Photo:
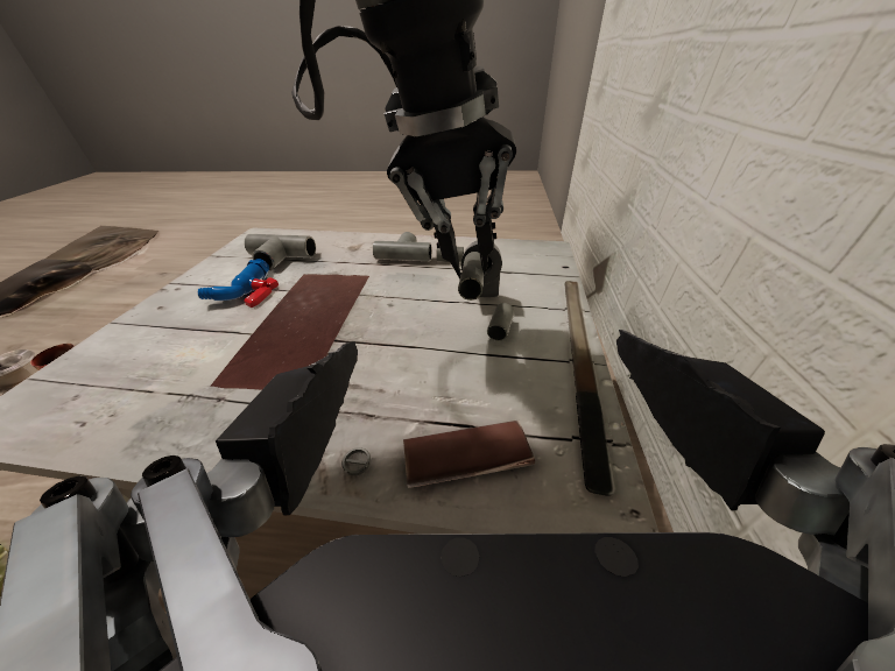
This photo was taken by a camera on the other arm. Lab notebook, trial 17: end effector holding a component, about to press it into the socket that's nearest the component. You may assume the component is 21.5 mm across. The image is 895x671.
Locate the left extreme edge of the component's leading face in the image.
[464, 261]

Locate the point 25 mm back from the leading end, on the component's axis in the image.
[473, 269]

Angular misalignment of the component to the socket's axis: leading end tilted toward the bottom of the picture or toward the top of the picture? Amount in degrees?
Up, 7 degrees

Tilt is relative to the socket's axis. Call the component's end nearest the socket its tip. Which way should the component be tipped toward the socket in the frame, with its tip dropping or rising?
dropping

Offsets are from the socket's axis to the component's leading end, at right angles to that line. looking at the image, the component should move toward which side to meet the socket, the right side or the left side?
the right side

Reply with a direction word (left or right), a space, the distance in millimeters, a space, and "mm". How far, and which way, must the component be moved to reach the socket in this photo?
right 7.3 mm

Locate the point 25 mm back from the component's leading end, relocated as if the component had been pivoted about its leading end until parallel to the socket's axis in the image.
[473, 266]

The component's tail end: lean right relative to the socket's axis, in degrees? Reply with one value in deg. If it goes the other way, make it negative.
0

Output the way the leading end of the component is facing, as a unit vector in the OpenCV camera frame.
[0.12, -0.50, 0.86]

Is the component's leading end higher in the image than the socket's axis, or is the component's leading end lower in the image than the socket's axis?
Higher

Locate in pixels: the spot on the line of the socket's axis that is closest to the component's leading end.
[481, 265]

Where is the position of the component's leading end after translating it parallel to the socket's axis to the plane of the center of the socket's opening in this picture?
[474, 260]

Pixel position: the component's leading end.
[474, 261]

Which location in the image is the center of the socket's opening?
[481, 264]
